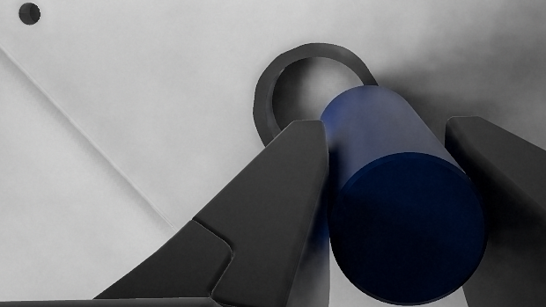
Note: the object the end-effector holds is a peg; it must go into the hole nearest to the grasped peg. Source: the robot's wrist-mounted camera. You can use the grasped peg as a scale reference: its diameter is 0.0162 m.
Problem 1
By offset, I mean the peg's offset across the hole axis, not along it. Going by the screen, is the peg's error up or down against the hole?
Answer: The error is down on the screen.
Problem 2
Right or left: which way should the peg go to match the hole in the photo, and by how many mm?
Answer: Left, 8 mm
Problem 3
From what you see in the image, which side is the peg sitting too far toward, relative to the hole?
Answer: The right
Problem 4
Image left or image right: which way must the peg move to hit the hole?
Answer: Image left
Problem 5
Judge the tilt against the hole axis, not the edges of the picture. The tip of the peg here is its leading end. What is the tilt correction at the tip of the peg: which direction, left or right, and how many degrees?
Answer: Right, 8.0°
